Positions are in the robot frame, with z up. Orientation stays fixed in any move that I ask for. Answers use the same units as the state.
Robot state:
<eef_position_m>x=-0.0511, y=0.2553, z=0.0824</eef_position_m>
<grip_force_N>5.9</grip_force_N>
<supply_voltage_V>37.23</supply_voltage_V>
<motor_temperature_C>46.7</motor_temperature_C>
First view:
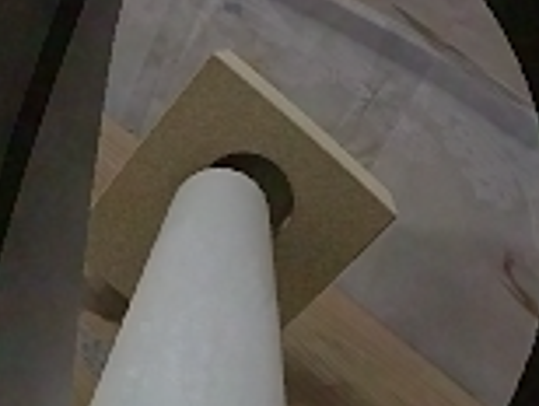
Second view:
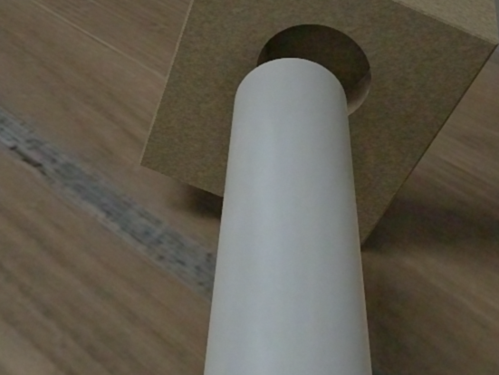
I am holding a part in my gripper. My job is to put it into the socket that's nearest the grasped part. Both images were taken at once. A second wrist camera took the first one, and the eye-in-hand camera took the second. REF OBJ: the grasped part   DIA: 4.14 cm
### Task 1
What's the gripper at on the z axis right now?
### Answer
0.0824
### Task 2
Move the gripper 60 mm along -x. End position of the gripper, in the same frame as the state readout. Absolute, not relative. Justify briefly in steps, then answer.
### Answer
Now at x=-0.0511, y=0.2553, z=0.0824
Move by x=-0.0600, y=0.0000, z=0.0000
x: -0.0511 - 0.0600 = -0.1111
y: 0.2553 + 0.0000 = 0.2553
z: 0.0824 + 0.0000 = 0.0824
Answer: x=-0.1111, y=0.2553, z=0.0824
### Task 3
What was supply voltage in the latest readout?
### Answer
37.23 V
